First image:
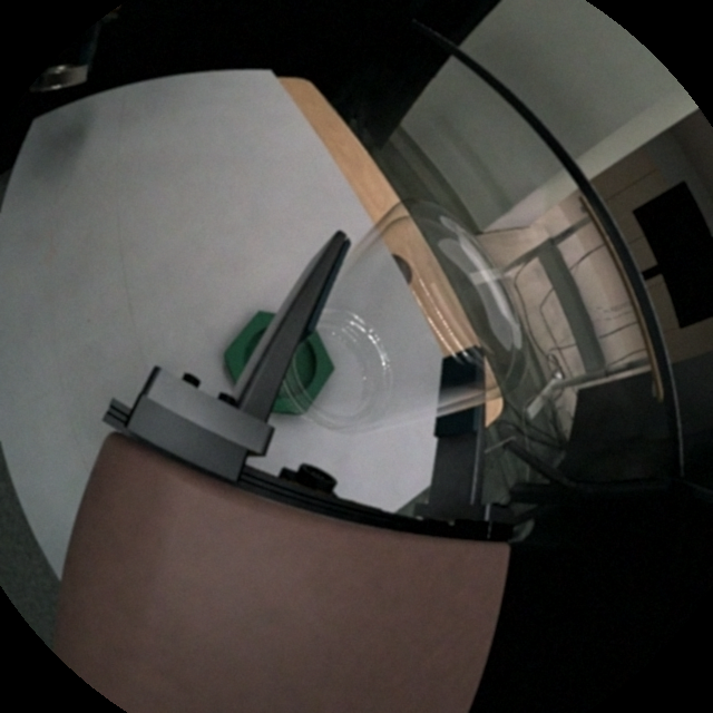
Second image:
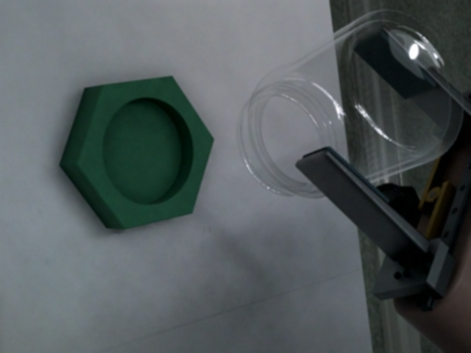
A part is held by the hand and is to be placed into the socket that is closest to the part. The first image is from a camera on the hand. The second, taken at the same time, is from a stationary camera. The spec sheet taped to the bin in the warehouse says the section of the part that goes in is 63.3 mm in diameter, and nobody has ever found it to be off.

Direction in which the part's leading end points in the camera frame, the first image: [-0.59, 0.35, 0.73]
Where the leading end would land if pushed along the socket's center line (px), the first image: (293, 395)

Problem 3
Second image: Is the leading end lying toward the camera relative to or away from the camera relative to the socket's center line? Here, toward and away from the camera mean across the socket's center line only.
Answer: Away

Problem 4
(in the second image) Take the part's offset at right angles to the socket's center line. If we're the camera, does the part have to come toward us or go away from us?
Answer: toward us
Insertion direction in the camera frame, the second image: [-0.61, 0.01, 0.79]
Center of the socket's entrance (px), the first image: (280, 360)
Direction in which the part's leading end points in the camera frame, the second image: [-0.54, 0.25, 0.80]

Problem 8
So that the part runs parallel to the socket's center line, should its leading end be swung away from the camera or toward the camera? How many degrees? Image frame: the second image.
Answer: Toward, 2.6 degrees

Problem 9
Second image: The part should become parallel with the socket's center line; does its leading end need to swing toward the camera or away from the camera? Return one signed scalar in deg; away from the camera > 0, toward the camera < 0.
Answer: -2.6
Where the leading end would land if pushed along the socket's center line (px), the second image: (191, 148)
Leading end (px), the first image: (323, 376)
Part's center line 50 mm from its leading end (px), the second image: (338, 116)
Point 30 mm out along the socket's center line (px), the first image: (287, 351)
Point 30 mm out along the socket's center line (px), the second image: (177, 149)

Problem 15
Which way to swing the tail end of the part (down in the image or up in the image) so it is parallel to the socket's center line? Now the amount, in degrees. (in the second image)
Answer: Down, 14.3 degrees

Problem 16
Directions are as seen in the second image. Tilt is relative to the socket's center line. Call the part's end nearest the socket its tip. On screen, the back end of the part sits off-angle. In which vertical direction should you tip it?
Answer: Down
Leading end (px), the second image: (281, 143)
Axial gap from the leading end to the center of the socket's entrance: 86 mm
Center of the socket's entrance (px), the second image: (149, 151)
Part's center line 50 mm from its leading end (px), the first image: (381, 341)

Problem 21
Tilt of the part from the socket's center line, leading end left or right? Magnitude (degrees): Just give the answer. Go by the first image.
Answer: Left, 12.2 degrees
